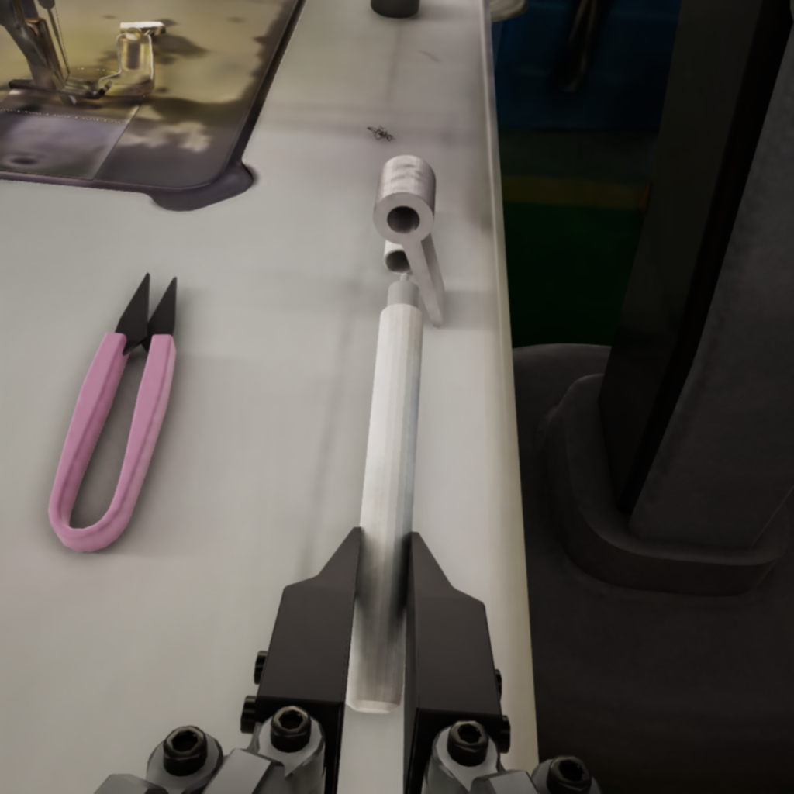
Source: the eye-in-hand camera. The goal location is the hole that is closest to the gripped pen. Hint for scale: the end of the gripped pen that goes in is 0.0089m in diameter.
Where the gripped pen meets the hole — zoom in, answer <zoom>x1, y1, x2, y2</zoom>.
<zoom>300, 170, 550, 420</zoom>
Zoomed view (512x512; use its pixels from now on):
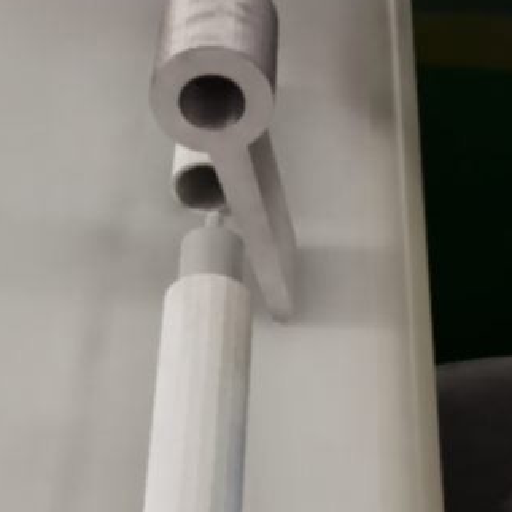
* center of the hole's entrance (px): (211, 103)
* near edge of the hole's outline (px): (214, 74)
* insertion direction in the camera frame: [0.06, -0.76, 0.65]
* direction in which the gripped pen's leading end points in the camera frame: [0.06, -0.85, 0.52]

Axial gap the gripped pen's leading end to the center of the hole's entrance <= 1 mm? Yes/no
no
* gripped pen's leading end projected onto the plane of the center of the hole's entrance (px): (223, 115)

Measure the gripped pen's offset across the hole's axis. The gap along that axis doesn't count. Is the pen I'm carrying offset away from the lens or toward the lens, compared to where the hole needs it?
It's offset away from the lens.

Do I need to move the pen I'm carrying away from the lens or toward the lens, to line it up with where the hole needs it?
I need to move it toward the lens.

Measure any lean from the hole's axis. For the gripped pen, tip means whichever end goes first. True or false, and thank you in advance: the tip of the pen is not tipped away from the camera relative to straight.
True

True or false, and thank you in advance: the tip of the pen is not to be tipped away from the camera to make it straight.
False
